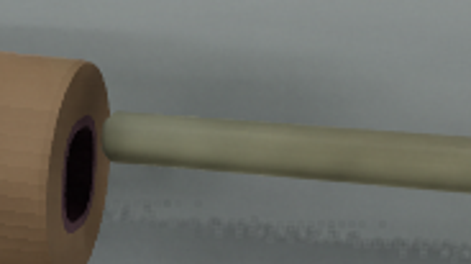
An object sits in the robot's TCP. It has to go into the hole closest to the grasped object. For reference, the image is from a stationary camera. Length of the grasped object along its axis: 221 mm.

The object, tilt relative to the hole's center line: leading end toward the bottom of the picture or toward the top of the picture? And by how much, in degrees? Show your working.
Leading end at (105, 136)
20 mm back along its center line: (366, 156)
If it were straight, that would be at (366, 164)
The difference has a component of 8.0 px toward the top of the picture
At about 13.67 px/mm, that's 8.0 / 13.67 = 0.6 mm
Its back end leans asin(0.6 / 20) = 2° that way, so its leading end points toward the bottom of the picture
Final answer: Down, 2°
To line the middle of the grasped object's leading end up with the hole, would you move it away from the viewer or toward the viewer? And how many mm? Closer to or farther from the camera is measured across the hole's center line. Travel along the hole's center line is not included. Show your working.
Leading end at (105, 136), hole at (79, 174)
Gap along the axis ≈ 2.2 mm
Pushed straight in, it lands at (78, 133)
Its miss has a component of 5.6 px toward the viewer
Scale that way ≈ 3.63 px/mm
Offset = 5.6 / 3.63 = 1.5 mm
Final answer: Away, 1.5 mm
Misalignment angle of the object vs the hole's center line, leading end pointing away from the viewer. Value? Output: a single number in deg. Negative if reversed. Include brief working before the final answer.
If it were straight, the object would be seen about 75° from end-on
It's seen about 74° from end-on
Its back end leans 75 - 74 = 1° toward the viewer, so its leading end points away from the viewer
Final answer: 1
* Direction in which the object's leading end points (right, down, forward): [-0.97, -0.10, 0.21]
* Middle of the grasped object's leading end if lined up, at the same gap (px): (107, 177)
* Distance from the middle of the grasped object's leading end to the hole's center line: 3.4 mm
